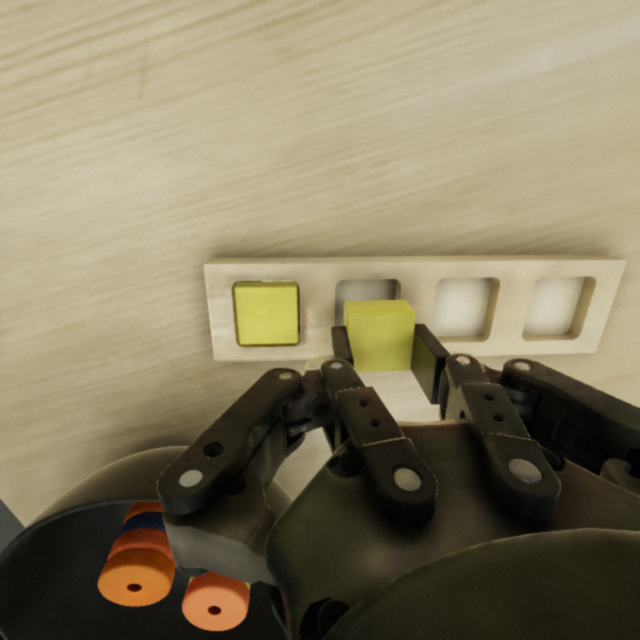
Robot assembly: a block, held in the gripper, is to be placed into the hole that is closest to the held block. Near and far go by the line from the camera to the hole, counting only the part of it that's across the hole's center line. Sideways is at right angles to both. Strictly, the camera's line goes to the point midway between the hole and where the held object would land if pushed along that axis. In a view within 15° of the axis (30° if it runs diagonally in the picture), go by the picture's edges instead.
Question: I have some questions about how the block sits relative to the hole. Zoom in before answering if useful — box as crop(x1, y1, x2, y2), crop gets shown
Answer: crop(280, 250, 410, 380)
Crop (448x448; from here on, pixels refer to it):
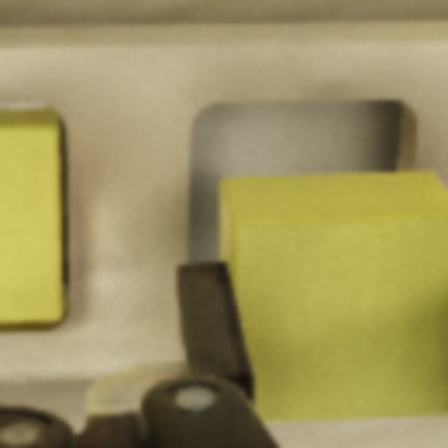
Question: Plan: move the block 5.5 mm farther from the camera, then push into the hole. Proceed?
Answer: Not yet. That move goes the wrong way. Shift the block 5.5 mm closer to the camera. Then slide it straight in.
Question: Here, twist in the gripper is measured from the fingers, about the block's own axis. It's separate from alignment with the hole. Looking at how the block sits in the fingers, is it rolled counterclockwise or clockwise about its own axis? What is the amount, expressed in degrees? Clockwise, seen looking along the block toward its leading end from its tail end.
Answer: 0°
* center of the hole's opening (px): (299, 218)
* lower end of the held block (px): (323, 269)
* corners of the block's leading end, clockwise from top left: (219, 175), (435, 168), (419, 356), (217, 364)
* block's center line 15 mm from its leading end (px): (343, 316)
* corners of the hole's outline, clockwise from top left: (190, 102), (420, 99), (399, 324), (186, 329)
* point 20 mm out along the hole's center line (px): (326, 271)
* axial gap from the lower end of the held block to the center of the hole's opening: 7.8 mm
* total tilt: 2°
